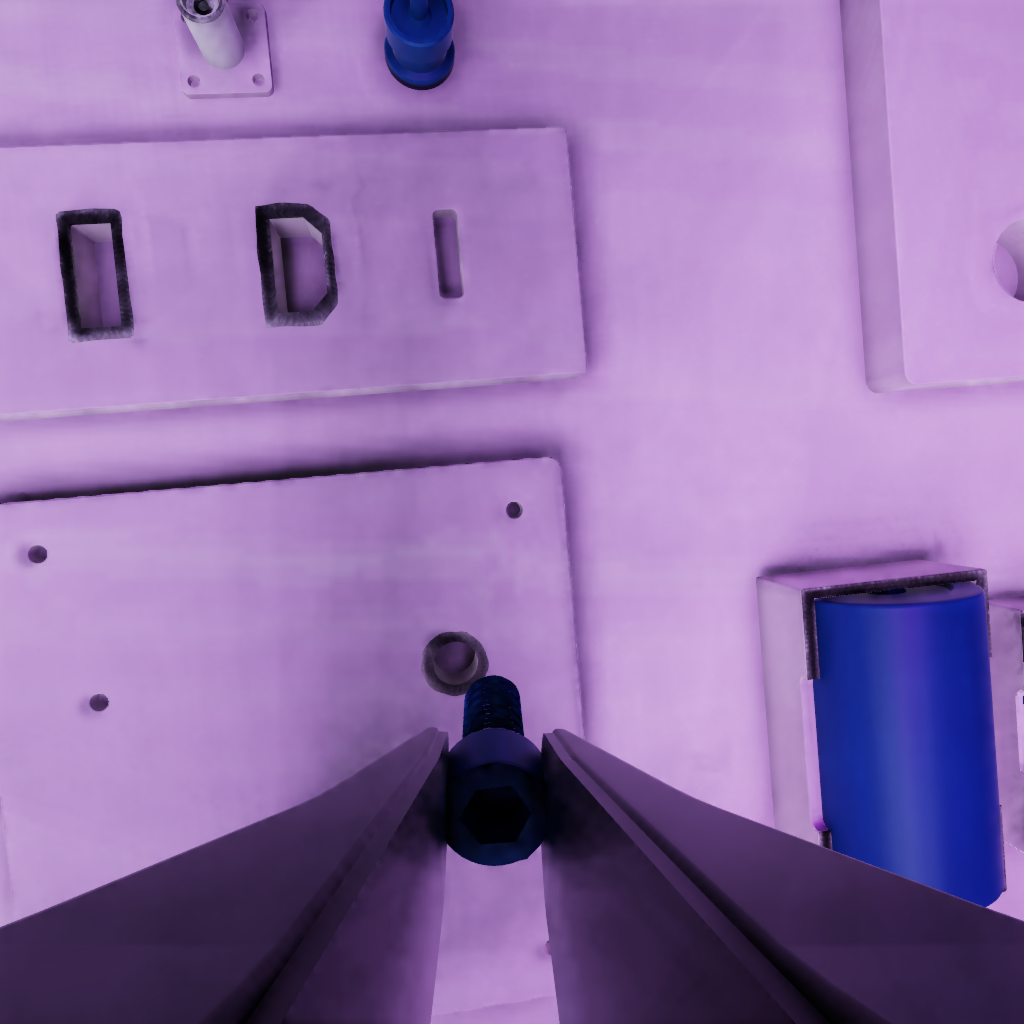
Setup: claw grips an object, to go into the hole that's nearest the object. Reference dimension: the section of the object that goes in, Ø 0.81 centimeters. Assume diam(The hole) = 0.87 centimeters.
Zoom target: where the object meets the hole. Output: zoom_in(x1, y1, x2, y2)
zoom_in(290, 580, 590, 880)
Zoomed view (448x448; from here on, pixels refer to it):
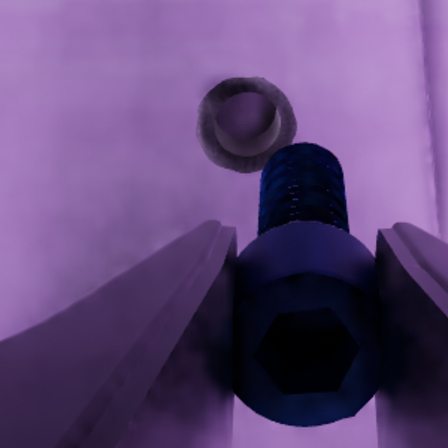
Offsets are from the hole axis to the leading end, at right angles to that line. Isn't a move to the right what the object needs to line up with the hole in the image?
No
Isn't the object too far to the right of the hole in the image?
Yes
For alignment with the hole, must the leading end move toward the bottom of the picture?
Yes
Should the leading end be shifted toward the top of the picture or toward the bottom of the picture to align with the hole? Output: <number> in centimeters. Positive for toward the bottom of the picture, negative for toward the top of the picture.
0.40
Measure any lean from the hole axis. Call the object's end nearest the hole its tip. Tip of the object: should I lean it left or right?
Left.
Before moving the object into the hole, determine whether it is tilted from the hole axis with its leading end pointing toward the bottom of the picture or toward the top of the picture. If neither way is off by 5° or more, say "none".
Up
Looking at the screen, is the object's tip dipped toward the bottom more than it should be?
No
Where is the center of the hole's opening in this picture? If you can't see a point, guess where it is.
[247, 124]
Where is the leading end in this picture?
[302, 179]
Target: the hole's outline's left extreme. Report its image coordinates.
[214, 125]
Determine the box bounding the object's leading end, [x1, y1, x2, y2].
[260, 140, 344, 218]
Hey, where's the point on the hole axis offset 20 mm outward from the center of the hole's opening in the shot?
[254, 165]
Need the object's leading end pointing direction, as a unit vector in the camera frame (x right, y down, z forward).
[-0.04, -0.19, 0.98]
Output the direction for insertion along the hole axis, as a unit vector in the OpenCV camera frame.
[-0.11, -0.03, 0.99]
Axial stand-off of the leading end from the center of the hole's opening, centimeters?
Hard to tell when looking along the axis: roughly 3.50 to 5.10 cm. A look from the side would settle it.
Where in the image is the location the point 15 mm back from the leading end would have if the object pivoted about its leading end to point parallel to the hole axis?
[317, 229]
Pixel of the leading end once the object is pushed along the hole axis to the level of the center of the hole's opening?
[275, 94]
